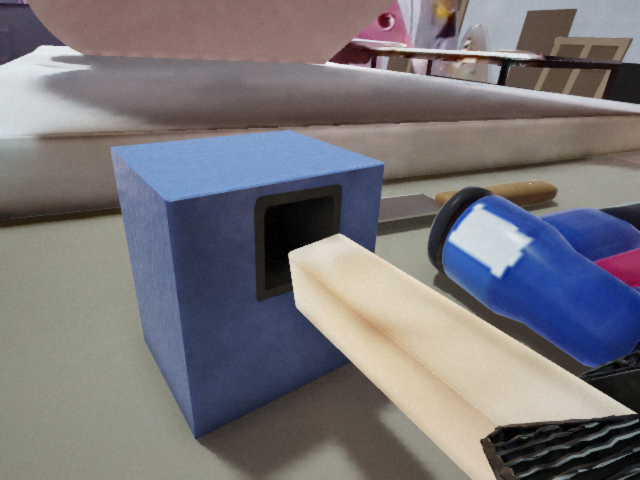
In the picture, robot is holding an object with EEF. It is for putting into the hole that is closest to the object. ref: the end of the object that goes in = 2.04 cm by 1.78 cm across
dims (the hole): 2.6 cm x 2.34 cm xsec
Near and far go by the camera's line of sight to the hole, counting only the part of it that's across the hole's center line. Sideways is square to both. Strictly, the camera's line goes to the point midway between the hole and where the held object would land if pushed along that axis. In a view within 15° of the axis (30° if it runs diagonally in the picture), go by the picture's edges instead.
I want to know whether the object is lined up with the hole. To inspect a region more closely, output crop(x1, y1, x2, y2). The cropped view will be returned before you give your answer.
crop(200, 100, 580, 480)
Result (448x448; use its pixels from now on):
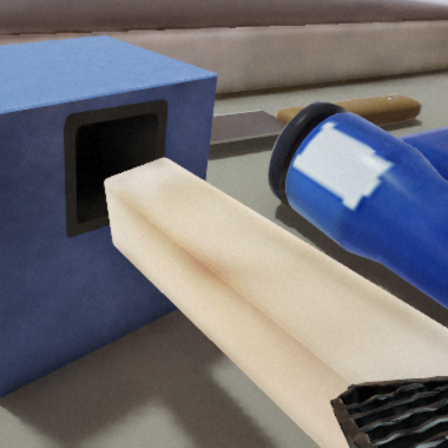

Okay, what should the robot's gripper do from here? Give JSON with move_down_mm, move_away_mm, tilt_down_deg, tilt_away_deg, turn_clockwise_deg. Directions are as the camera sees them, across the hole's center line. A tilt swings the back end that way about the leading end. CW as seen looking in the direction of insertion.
{"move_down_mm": -3.6, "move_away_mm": -5.7, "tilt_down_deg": -2, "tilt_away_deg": 2, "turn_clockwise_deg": 9}

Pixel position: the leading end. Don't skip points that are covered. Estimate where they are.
[137, 199]

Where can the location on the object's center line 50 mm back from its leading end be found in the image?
[297, 331]

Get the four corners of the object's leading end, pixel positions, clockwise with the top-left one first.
[101, 178], [164, 152], [169, 218], [111, 245]

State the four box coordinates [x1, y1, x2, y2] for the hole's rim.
[75, 109, 158, 226]

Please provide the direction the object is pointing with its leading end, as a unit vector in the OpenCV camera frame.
[-0.54, -0.39, 0.75]

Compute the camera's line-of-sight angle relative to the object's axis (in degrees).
44°

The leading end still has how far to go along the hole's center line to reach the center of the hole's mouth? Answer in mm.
6.3 mm

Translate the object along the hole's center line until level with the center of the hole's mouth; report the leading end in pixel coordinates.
[123, 188]

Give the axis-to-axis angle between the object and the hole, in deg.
3°
